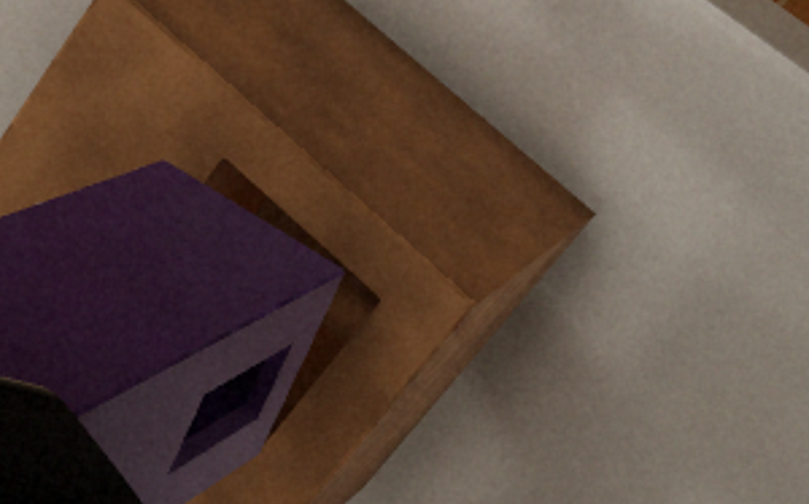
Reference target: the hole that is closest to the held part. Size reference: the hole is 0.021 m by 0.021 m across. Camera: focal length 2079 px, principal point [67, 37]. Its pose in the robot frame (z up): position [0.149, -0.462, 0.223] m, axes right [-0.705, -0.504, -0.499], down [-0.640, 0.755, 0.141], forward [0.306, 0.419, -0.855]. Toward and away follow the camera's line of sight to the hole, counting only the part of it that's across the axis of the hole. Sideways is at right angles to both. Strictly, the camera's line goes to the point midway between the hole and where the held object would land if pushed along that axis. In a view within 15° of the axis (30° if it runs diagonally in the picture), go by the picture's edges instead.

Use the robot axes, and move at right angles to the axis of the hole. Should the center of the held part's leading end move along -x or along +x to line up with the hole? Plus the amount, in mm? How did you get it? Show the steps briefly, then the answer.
Move down in the image ≈ 1.2 mm, along [-0.94, 0.33, 0.00]
Move farther from the camera ≈ 7.3 mm, along [0.33, 0.94, 0.00]
x: 1.2 × -0.94 + 7.3 × 0.33 = 1.3 mm
So: +x, 1.3 mm
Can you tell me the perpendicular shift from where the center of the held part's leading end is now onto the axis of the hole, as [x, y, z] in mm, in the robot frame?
[1.4, 7.3, 0.0]
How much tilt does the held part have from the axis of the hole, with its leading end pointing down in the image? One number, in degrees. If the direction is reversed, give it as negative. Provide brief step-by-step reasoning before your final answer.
Leading end at [219, 301]
30 mm back along its center line: [50, 386]
If it were straight, that would be at [53, 396]
The difference has a component of 10.2 px up in the image
At about 12.76 px/mm, that's 10.2 / 12.76 = 0.8 mm
Its rear end leans asin(0.8 / 30) = 2° that way, so its leading end points down in the image
So: 2
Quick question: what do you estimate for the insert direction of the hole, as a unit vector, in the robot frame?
[0.00, 0.00, -1.00]
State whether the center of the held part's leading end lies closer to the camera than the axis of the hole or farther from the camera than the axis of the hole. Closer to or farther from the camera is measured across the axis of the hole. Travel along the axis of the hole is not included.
Closer
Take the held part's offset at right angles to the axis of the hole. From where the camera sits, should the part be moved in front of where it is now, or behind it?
behind
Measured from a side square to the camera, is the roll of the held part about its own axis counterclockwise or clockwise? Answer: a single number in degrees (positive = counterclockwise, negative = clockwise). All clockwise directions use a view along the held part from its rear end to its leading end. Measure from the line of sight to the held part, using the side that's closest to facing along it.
35
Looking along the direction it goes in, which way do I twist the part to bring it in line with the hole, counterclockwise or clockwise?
Twist it 12° clockwise.
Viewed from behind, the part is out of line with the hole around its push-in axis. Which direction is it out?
Counterclockwise
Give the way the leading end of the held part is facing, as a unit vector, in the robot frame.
[-0.02, 0.02, -1.00]
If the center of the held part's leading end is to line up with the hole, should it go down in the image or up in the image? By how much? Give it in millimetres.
Down, 1.2 mm
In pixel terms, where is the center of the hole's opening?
[243, 301]
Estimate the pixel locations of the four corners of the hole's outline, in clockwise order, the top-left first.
[223, 156], [382, 299], [263, 445], [114, 304]
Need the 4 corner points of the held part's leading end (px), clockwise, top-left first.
[173, 159], [349, 267], [265, 444], [98, 333]
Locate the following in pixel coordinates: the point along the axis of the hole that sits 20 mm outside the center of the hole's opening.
[150, 356]
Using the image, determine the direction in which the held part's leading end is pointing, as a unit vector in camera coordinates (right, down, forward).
[0.51, -0.11, 0.85]
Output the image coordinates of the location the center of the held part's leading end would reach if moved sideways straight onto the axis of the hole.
[166, 346]
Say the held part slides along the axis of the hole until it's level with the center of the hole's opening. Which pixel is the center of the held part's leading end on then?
[293, 259]
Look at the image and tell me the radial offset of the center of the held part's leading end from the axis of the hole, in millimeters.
7.4 mm
